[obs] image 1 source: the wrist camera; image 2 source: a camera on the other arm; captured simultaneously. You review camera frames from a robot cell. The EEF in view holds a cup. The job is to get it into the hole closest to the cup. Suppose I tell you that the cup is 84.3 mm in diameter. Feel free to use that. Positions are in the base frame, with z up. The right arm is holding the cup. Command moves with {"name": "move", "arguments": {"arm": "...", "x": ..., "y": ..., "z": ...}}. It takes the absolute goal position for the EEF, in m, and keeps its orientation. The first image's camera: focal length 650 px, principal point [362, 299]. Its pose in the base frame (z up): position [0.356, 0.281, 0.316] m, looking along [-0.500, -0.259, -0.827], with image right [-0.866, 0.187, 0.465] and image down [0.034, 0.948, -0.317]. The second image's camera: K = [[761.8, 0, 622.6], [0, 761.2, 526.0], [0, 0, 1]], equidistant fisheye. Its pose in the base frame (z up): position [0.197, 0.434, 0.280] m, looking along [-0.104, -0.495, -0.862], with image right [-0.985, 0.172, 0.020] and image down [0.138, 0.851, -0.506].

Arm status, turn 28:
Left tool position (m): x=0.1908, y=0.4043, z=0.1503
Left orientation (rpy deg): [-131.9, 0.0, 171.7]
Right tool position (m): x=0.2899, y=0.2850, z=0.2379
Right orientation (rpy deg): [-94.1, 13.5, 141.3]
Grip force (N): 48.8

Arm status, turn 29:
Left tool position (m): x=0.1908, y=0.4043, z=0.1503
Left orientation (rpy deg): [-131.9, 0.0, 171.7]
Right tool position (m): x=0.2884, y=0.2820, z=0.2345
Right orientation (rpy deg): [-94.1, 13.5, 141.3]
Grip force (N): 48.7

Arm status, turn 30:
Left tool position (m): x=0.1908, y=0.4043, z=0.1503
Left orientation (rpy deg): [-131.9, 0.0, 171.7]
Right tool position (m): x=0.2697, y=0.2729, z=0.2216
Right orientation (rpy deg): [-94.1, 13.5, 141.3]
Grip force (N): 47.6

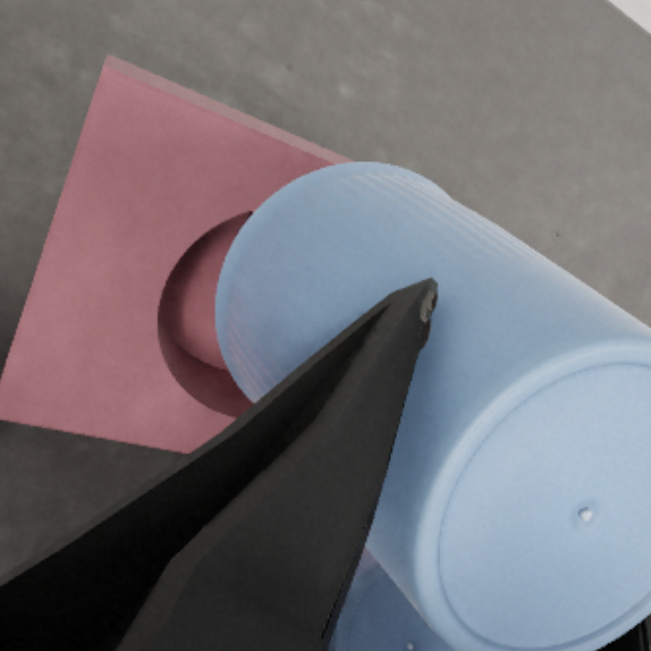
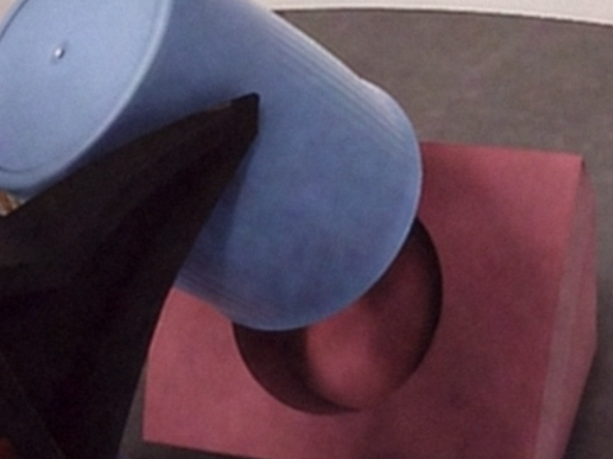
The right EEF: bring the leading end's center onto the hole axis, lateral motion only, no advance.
{"name": "move", "arguments": {"arm": "right", "x": 0.2805, "y": 0.2915, "z": 0.2027}}
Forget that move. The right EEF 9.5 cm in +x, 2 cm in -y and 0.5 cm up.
{"name": "move", "arguments": {"arm": "right", "x": 0.3647, "y": 0.2529, "z": 0.2266}}
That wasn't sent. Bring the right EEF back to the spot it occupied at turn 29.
{"name": "move", "arguments": {"arm": "right", "x": 0.2884, "y": 0.2820, "z": 0.2345}}
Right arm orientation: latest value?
[-94.1, 13.5, 141.3]
